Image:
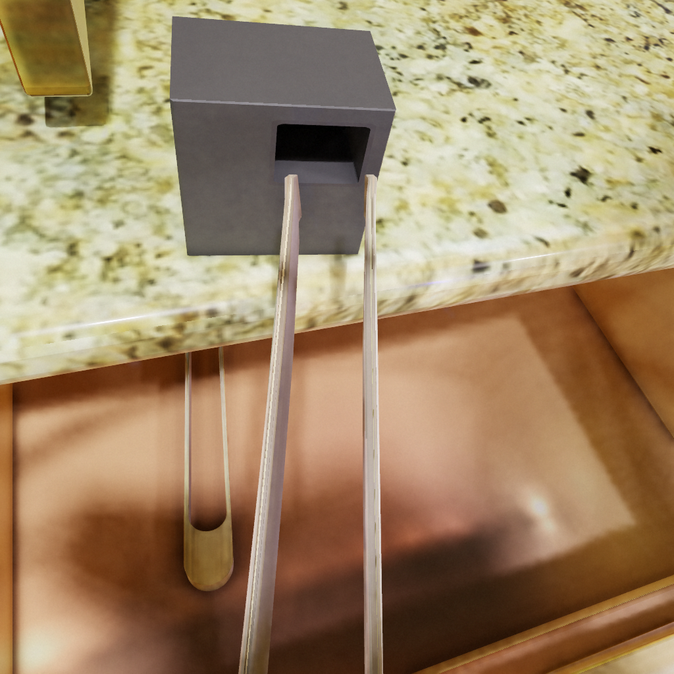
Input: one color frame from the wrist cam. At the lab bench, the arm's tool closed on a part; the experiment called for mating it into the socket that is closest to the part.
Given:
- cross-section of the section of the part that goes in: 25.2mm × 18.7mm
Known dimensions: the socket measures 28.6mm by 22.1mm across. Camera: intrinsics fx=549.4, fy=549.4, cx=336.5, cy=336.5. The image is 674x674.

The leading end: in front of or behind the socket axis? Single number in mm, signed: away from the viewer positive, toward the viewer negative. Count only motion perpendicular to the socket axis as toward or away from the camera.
-4

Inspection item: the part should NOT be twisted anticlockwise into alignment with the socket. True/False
True

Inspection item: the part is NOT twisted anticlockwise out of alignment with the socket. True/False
False

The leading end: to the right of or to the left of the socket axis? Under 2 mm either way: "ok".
ok

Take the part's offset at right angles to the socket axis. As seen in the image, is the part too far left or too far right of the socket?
Too far right

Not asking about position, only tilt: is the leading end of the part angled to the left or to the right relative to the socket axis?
Right

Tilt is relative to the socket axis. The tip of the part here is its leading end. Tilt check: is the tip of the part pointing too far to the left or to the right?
right

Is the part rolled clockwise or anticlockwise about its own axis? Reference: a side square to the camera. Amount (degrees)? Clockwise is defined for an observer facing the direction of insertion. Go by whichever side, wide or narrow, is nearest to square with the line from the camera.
Anticlockwise, 3.3 degrees
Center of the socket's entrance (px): (320, 155)
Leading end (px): (331, 196)
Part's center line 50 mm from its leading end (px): (326, 345)
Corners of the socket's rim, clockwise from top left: (277, 123), (371, 127), (358, 183), (273, 182)
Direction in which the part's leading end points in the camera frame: [0.02, -0.85, 0.52]
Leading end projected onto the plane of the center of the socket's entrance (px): (321, 144)
